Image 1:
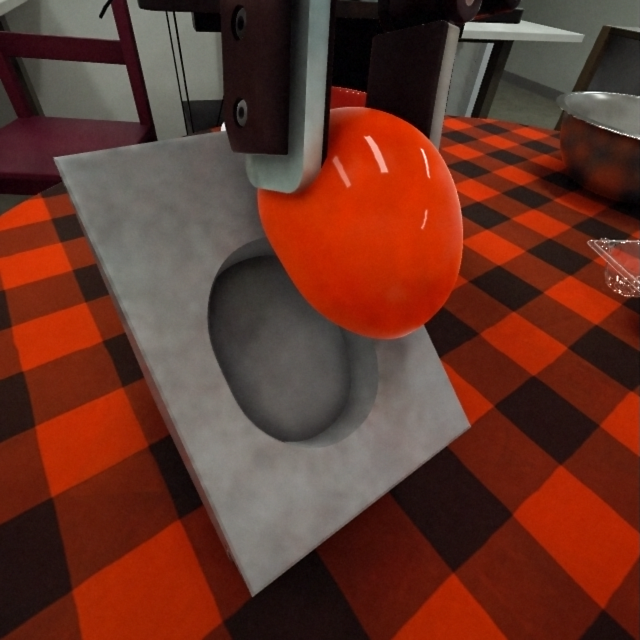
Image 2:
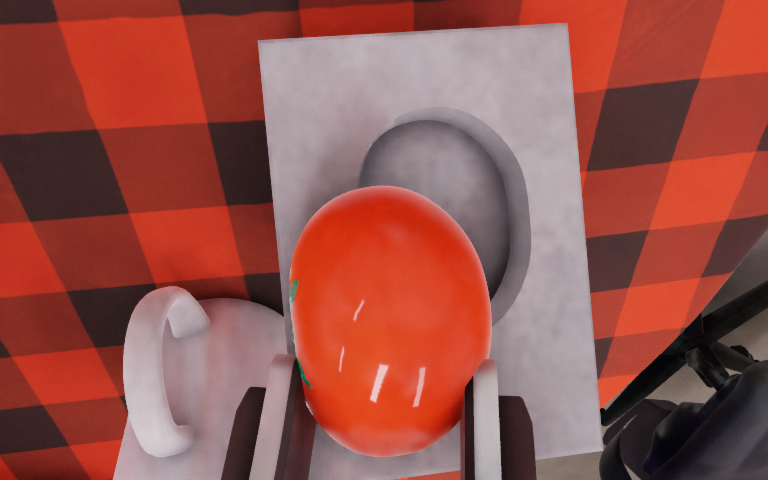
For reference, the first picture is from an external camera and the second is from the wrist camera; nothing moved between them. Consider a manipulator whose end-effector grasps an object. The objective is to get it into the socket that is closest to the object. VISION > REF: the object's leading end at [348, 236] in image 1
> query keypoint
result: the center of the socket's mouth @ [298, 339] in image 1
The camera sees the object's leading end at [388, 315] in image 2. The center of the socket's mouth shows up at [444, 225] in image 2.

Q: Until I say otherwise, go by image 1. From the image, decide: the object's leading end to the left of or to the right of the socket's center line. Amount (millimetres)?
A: right, 7.6 mm

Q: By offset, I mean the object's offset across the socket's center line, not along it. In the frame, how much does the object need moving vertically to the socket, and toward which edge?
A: 25.8 mm, toward the bottom edge

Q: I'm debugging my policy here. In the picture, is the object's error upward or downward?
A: Upward

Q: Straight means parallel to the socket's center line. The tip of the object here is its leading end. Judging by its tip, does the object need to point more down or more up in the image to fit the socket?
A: up

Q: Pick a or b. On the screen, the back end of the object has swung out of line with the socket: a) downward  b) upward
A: b

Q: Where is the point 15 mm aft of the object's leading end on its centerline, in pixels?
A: [377, 201]

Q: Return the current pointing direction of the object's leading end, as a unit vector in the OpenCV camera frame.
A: [-0.37, 0.34, 0.86]

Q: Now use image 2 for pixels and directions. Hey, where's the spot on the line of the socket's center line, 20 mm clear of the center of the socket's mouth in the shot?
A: [462, 224]

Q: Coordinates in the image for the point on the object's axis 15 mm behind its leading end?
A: [394, 337]

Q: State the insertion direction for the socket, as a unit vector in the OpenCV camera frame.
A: [-0.10, -0.01, 0.99]

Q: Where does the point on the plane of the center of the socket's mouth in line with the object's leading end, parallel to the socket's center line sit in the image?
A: [381, 306]

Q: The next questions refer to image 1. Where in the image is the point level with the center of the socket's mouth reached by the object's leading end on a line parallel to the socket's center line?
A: [323, 257]

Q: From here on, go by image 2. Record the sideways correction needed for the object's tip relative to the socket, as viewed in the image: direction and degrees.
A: Left, 2°

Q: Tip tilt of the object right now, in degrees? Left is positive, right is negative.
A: -2°
